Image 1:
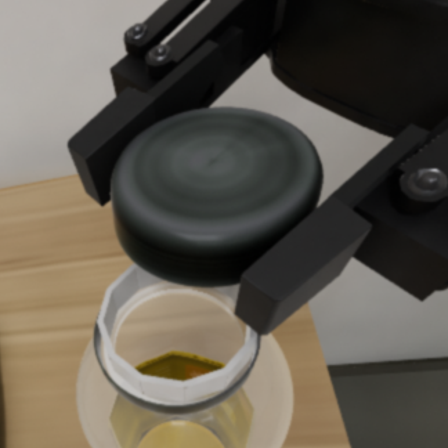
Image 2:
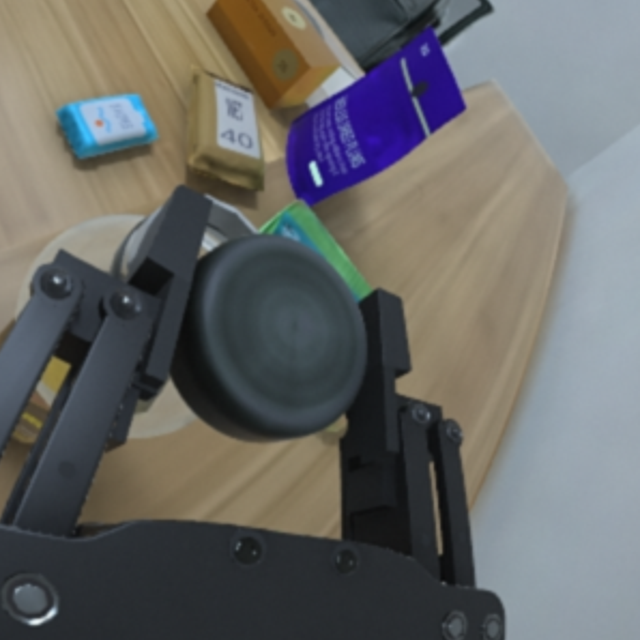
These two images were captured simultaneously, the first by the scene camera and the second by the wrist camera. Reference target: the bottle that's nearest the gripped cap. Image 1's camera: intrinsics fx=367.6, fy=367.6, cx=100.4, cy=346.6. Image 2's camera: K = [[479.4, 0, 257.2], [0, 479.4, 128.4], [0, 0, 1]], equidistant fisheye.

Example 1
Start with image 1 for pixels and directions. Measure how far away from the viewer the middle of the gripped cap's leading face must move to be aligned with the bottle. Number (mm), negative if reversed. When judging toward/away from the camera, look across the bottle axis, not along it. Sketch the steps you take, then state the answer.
Image 1: leading end at (206, 213), bottle at (175, 312)
Image 2: leading end at (256, 343), bottle at (213, 261)
Let g be the gap along the axis, d the offset away from image 1's camera, and s the offset to the right in image 1
s ≈ 6.1 mm
In image 1 it looks 21.8 mm out along the axis: 0.53 g + 0.84 d - 0.06 s = 21.8
In image 2 it looks -3.2 mm out along the axis: 0.63 g - 0.19 d - 0.76 s = -3.2
Solving: g = 8.6 mm, d = 21.0 mm
Answer: -21.0
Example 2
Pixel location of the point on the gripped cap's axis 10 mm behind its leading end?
(210, 174)
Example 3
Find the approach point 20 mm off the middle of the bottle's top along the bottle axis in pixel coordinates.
(173, 252)
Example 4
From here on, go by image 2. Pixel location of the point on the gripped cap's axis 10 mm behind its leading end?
(285, 330)
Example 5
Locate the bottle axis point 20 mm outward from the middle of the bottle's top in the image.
(263, 224)
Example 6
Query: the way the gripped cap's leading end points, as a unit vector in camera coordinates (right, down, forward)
[-0.54, 0.56, 0.63]
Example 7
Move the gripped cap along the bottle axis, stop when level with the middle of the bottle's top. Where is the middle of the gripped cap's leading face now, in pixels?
(233, 352)
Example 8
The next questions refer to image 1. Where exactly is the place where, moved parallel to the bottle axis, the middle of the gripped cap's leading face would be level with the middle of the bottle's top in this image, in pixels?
(204, 240)
